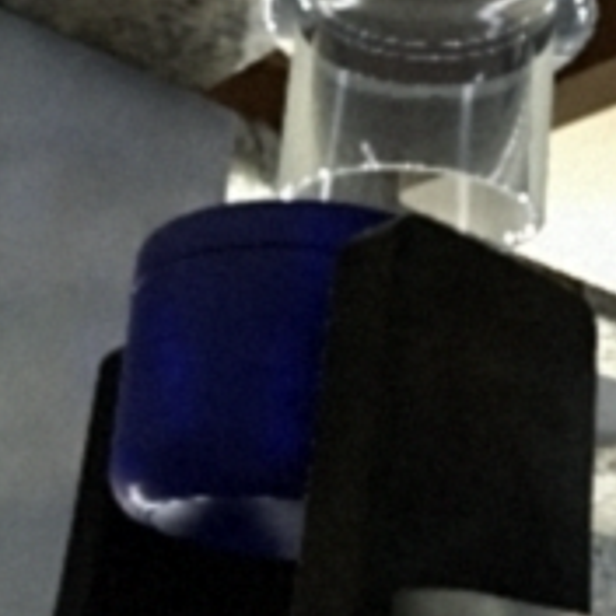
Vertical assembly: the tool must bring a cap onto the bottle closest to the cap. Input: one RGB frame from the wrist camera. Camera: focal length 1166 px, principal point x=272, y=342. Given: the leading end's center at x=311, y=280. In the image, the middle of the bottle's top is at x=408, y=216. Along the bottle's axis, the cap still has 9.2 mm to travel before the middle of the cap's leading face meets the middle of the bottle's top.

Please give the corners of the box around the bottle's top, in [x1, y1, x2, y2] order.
[275, 160, 545, 262]

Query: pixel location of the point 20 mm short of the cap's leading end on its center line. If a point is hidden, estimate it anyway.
x=292, y=504

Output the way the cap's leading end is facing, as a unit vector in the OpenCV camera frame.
[0.09, -0.93, 0.36]

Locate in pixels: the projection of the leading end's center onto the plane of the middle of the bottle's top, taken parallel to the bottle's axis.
x=320, y=183

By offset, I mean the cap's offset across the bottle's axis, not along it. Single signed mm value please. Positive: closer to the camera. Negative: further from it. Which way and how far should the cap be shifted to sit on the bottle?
-6

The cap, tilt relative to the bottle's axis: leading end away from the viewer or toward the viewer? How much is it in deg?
Away, 6°

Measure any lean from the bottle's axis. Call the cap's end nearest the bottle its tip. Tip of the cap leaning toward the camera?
No
